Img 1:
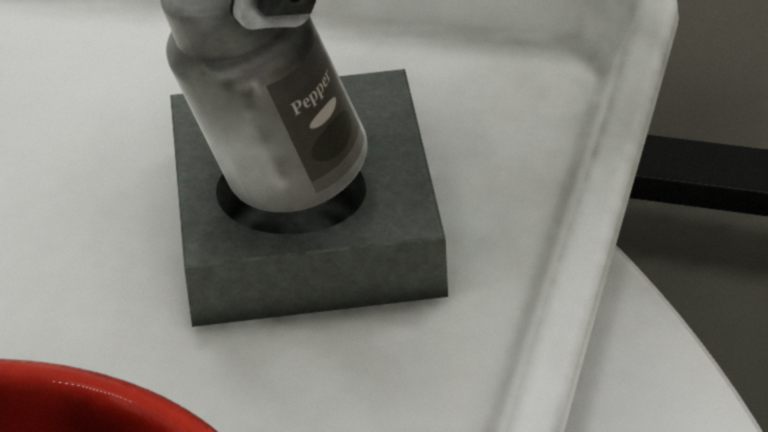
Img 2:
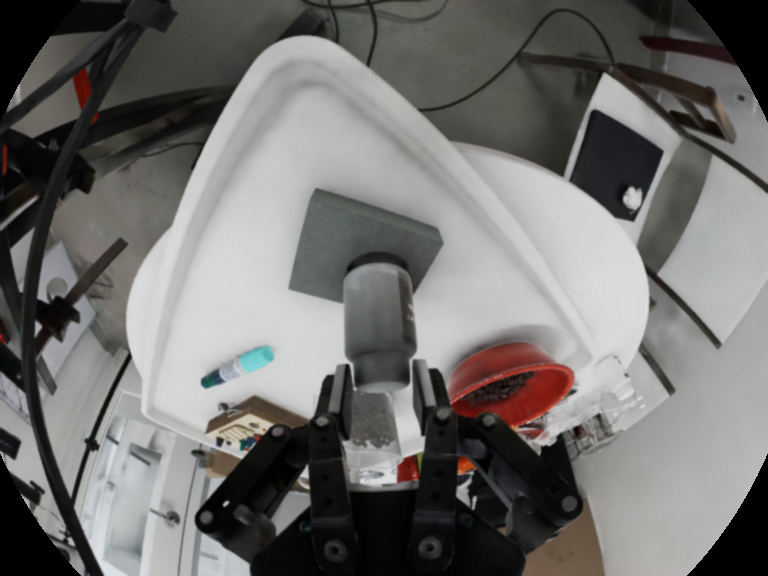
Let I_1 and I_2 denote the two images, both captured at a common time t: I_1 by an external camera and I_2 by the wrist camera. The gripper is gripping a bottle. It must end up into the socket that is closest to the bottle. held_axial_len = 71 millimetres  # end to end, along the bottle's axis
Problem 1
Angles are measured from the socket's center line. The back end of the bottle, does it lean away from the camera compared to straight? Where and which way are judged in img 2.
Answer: Yes

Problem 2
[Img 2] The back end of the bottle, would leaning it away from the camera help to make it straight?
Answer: No

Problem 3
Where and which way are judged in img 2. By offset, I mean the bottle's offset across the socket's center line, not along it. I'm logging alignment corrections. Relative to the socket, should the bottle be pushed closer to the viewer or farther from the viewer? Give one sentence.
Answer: It should be pushed farther from the viewer.
